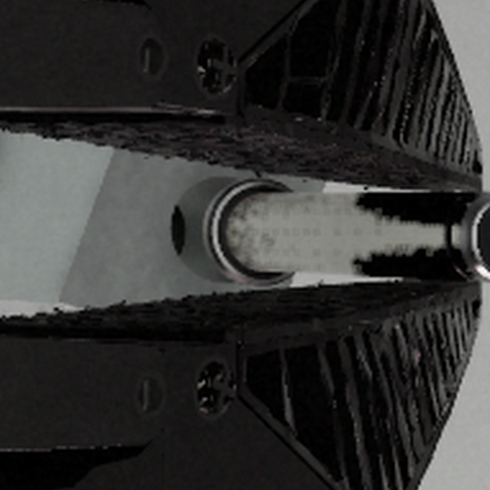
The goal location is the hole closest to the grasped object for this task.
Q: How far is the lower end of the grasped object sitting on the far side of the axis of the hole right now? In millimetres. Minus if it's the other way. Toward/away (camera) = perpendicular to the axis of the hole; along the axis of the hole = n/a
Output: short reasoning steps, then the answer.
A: Leading end at (255, 232), hole at (225, 230)
Gap along the axis ≈ 16.3 mm
Pushed straight in, it lands at (200, 232)
Its miss has a component of 25.5 px towards the camera
Scale that way ≈ 6.83 px/mm
Offset = 25.5 / 6.83 = 3.7 mm
Final answer: -3.7
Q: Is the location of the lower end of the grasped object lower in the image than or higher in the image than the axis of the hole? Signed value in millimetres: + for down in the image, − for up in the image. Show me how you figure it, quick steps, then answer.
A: Leading end at (255, 232), hole at (225, 230)
Gap along the axis ≈ 16.3 mm
Pushed straight in, it lands at (200, 232)
Its miss has a component of 2.5 px down in the image
Scale that way ≈ 6.81 px/mm
Offset = 2.5 / 6.81 = 0.4 mm
Final answer: 0.4
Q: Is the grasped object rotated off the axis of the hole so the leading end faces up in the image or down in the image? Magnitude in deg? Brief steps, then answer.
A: Leading end at (255, 232)
50 mm back along its center line: (468, 236)
If it were straight, that would be at (464, 231)
The difference has a component of 5.7 px down in the image
At about 8.47 px/mm, that's 5.7 / 8.47 = 0.7 mm
Its back end leans asin(0.7 / 50) = 1° that way, so its leading end points up in the image
Final answer: Up, 1°
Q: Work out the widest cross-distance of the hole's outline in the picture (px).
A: 108 px
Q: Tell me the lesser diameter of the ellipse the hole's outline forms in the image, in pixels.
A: 105 px
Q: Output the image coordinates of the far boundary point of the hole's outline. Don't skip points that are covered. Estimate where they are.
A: (277, 229)
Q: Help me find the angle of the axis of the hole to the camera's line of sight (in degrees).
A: 26°
